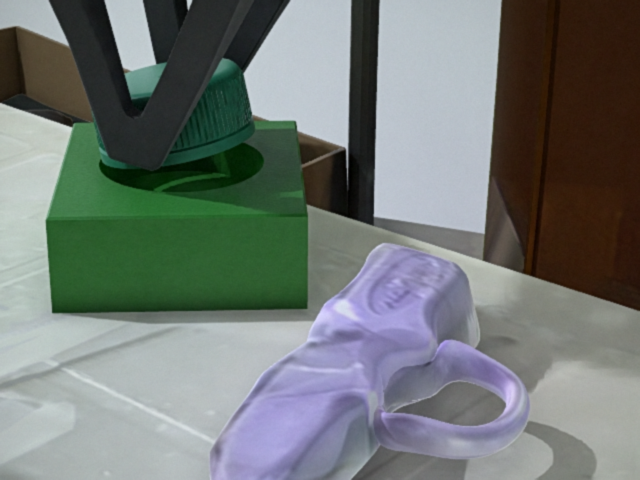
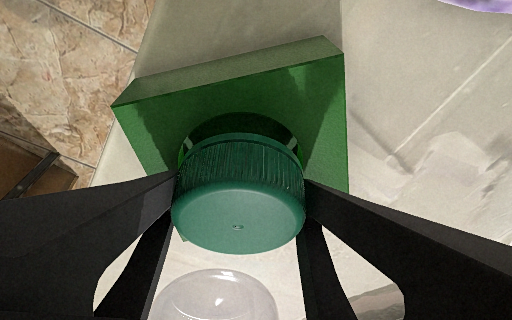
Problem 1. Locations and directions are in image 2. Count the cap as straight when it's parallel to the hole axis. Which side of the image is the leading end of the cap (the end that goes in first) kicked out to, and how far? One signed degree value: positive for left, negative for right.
-3°
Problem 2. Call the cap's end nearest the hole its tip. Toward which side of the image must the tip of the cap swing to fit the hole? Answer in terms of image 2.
Left
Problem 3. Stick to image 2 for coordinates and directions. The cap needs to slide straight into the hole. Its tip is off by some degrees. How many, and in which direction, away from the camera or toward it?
11 degrees, toward the camera.
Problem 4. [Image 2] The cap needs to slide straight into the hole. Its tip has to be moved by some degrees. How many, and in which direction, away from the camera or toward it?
11 degrees, away from the camera.
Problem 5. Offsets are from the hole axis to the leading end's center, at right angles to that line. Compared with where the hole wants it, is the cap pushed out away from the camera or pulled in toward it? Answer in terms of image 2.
Pushed out
